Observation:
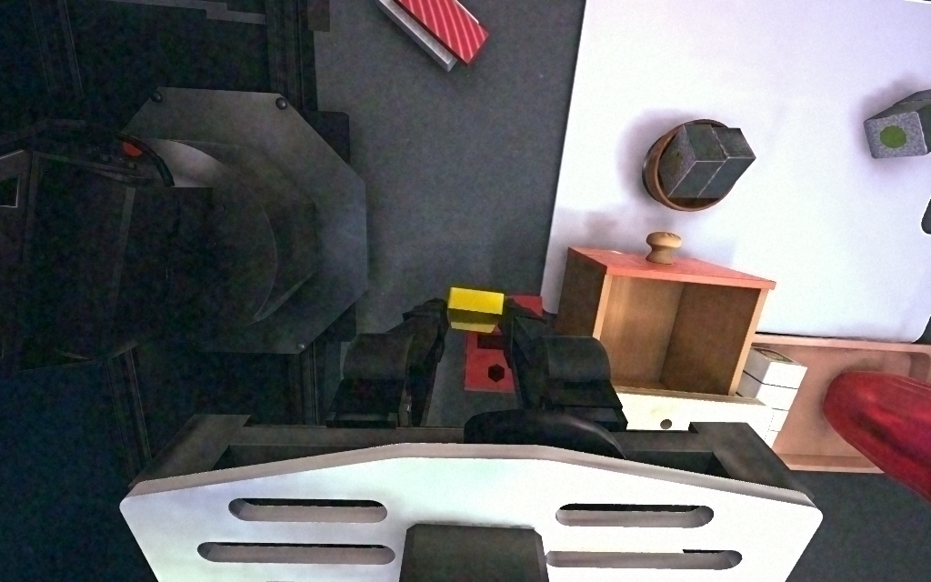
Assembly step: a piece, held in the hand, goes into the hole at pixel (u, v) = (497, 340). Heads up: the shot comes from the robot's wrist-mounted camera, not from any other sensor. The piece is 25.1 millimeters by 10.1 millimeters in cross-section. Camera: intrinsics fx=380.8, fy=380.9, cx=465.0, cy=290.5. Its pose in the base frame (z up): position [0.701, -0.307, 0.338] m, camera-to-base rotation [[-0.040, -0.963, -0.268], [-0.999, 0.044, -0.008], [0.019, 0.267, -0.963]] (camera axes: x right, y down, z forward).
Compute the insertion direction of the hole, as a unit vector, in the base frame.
[-0.53, 0.00, -0.85]
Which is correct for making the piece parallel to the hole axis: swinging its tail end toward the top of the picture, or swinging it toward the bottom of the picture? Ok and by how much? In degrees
up, 3.9°
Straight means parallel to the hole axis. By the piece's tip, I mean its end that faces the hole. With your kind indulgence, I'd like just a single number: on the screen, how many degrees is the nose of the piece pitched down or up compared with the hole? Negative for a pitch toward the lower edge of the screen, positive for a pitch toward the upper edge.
+3.9°
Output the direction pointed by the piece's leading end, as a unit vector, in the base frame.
[-0.47, 0.01, -0.88]
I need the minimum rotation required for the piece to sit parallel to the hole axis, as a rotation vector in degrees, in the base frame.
[0, 4, 0]
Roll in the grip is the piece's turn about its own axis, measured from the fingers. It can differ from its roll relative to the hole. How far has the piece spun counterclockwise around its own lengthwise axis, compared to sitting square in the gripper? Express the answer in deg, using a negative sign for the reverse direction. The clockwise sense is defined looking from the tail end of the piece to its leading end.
-5.3
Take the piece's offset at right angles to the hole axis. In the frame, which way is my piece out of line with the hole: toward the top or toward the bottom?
top
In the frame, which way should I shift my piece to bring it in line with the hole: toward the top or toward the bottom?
bottom
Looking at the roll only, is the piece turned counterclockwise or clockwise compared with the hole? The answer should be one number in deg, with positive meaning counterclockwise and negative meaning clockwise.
-3.9
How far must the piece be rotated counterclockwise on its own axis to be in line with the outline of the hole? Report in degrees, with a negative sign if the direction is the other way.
3.9
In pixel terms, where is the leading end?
(472, 323)
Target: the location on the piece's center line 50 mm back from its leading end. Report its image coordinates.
(474, 309)
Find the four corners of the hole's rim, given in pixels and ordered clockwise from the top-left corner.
(477, 330), (517, 332), (517, 350), (477, 348)
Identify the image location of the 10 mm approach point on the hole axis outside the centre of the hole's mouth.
(498, 338)
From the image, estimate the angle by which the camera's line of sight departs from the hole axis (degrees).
10.1°
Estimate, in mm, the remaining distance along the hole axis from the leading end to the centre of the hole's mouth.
Can't tell exactly when looking along the axis: about 13 to 40 mm. A side view would settle it.
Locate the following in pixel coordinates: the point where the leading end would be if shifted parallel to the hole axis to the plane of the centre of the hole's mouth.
(471, 330)
